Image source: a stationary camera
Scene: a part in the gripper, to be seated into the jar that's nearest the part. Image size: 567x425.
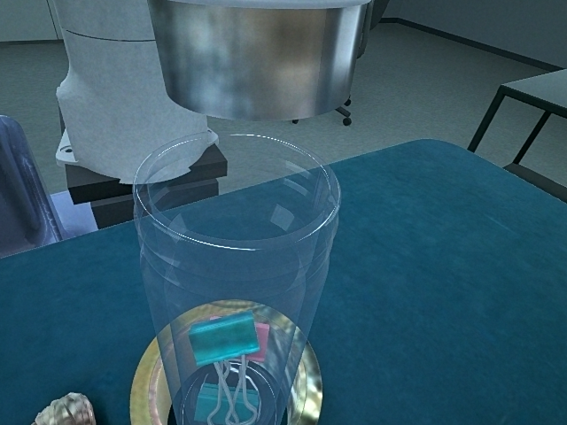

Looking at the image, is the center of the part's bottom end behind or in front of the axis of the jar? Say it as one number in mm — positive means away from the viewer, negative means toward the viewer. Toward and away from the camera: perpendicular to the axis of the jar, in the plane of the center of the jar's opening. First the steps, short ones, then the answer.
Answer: Lower end at (259, 85), jar at (241, 175)
Gap along the axis ≈ 25.9 mm
Pushed straight in, it lands at (253, 168)
Its miss has a component of 8.1 px away from the viewer
Scale that way ≈ 1.8 px/mm
Offset = 8.1 / 1.8 = 4.5 mm
So: 4.5
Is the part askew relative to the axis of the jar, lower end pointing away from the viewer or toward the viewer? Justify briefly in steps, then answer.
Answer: If it were straight, the part would be seen about 70° from end-on
It's seen about 73° from end-on
Its tail end leans 73 - 70 = 3° away from the viewer, so its lower end points toward the viewer
So: toward
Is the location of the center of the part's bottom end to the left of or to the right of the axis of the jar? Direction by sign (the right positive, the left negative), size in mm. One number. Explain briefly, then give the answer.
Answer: Lower end at (259, 85), jar at (241, 175)
Gap along the axis ≈ 25.9 mm
Pushed straight in, it lands at (253, 168)
Its miss has a component of 11.2 px to the right
Scale that way ≈ 3.26 px/mm
Offset = 11.2 / 3.26 = 3.4 mm
So: 3.4
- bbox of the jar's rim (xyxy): [147, 133, 330, 239]
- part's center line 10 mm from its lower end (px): (259, 44)
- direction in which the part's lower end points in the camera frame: [-0.04, 0.79, 0.61]
